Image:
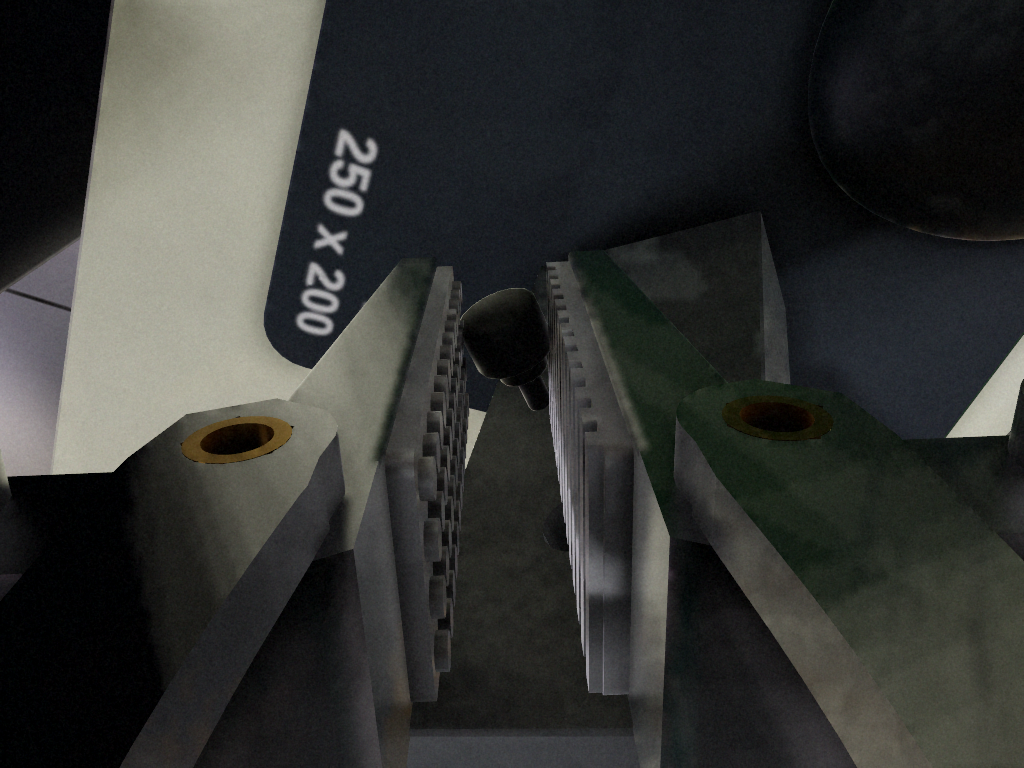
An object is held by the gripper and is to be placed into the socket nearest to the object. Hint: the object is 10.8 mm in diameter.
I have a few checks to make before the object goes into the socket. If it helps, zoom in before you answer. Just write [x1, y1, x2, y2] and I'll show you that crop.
[390, 220, 780, 610]
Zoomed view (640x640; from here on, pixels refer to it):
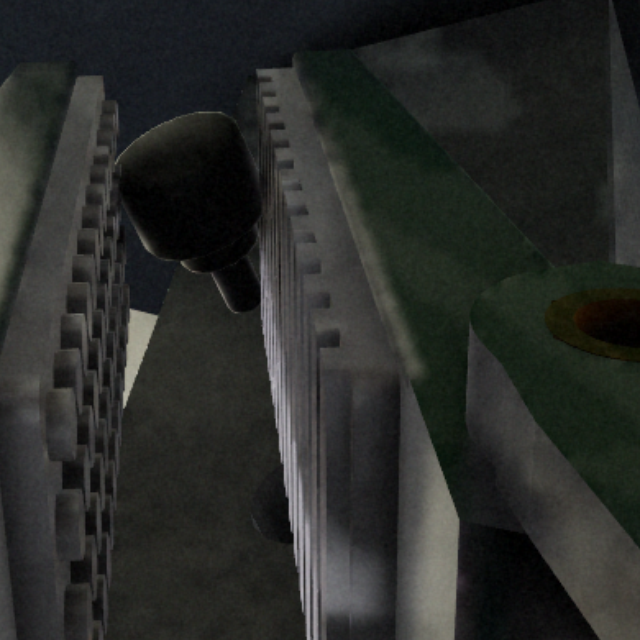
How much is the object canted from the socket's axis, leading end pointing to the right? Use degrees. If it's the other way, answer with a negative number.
0
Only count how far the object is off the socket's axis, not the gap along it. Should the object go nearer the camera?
No
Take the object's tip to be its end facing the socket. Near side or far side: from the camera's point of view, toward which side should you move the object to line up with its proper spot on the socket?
Far side
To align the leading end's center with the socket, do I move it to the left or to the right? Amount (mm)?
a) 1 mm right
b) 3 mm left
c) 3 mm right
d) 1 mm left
b
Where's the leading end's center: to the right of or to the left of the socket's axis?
Right
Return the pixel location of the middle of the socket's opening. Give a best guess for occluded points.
x=308, y=495
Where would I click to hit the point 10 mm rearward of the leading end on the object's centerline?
x=202, y=209
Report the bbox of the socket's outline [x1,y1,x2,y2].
[249, 450, 367, 543]
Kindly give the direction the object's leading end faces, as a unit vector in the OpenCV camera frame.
[0.39, 0.76, 0.53]
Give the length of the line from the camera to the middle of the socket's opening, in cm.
13.1 cm
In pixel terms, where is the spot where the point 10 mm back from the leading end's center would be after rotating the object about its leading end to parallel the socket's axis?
x=202, y=208
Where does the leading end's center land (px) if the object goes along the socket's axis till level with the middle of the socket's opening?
x=344, y=501
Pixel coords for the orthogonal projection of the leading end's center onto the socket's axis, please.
x=209, y=300
